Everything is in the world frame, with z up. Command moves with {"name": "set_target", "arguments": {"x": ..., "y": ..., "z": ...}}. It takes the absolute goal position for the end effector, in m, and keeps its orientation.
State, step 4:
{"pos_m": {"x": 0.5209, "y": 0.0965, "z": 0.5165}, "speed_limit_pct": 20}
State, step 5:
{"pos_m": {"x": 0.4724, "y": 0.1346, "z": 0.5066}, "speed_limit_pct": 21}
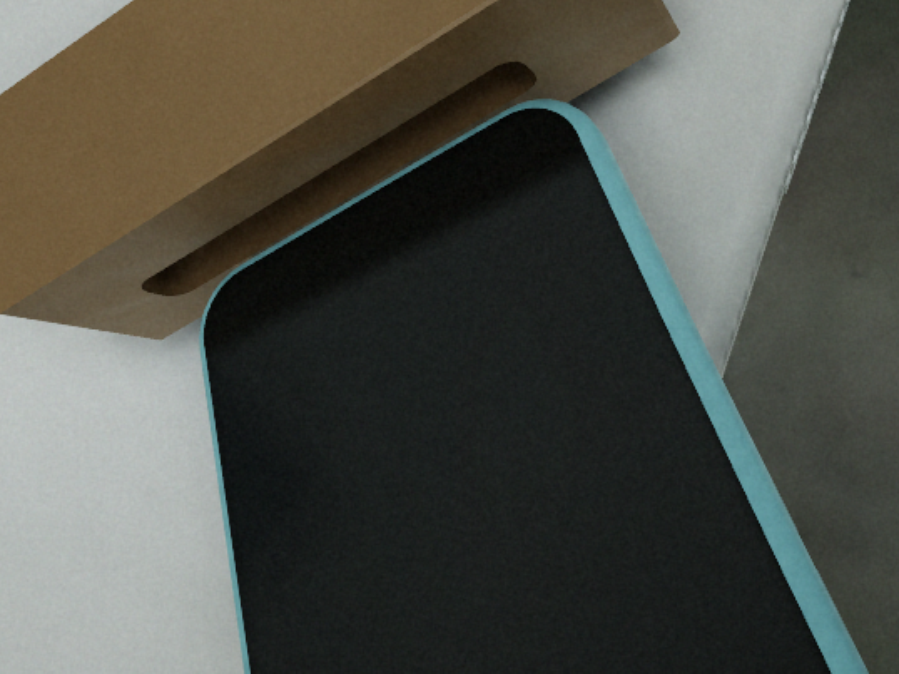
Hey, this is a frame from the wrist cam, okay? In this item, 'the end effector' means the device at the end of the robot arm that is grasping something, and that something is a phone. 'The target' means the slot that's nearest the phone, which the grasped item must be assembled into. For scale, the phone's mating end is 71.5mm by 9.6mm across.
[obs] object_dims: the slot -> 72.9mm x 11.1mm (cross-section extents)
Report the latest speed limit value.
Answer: 21%
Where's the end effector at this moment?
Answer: {"x": 0.4724, "y": 0.1346, "z": 0.5066}
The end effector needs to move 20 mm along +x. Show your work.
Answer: Now at {"x": 0.4724, "y": 0.1346, "z": 0.5066}
Move by {"x": 0.0200, "y": 0.0000, "z": 0.0000}
x: 0.4724 + 0.0200 = 0.4924
y: 0.1346 + 0.0000 = 0.1346
z: 0.5066 + 0.0000 = 0.5066
Final answer: {"name": "set_target", "arguments": {"x": 0.4924, "y": 0.1346, "z": 0.5066}}
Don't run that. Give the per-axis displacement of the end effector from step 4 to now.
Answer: {"x": -0.0485, "y": 0.0381, "z": -0.0099}
